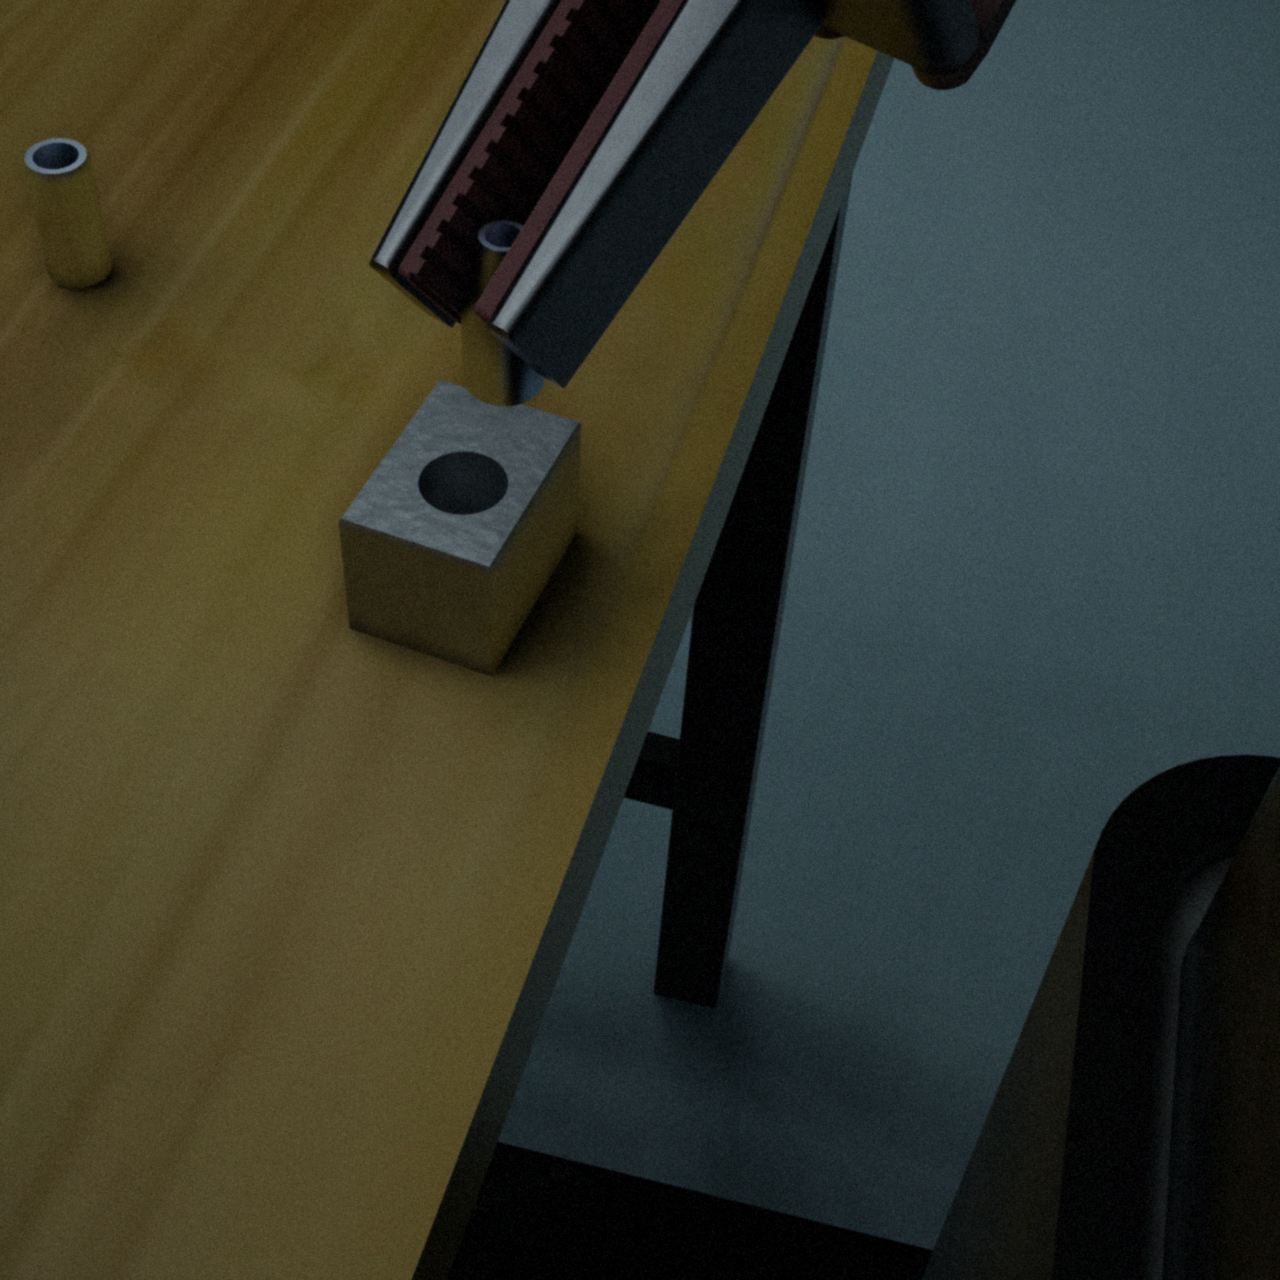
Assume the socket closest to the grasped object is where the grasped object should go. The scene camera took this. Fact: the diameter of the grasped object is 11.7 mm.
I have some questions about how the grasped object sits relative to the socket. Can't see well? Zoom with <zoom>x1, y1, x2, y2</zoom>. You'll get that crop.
<zoom>250, 190, 720, 660</zoom>
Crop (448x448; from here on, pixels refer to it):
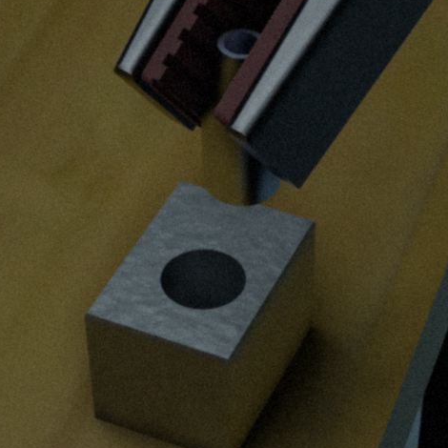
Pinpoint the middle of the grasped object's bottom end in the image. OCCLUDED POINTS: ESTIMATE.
x=242, y=181
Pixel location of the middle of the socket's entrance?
x=203, y=278
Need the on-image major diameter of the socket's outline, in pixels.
86
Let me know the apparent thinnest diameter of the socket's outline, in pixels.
60
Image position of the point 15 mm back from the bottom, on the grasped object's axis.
x=241, y=101
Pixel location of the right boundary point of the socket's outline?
x=246, y=278
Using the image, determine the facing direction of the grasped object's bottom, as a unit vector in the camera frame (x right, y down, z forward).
[-0.05, 0.66, 0.75]
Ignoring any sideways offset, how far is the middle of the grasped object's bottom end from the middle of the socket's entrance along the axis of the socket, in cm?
2.3 cm
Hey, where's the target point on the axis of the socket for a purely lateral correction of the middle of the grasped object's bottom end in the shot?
x=199, y=167
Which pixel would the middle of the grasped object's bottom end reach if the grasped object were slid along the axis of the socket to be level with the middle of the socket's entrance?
x=243, y=292
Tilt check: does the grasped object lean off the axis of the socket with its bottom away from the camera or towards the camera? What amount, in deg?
1 degree towards
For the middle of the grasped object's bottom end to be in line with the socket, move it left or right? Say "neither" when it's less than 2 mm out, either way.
left
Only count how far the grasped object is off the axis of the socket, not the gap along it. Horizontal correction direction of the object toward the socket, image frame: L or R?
L
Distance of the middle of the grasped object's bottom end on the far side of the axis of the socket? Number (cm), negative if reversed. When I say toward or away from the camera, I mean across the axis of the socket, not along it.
-0.3
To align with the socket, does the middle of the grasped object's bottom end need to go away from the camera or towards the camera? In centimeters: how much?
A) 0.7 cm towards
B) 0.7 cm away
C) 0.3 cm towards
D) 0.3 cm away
D
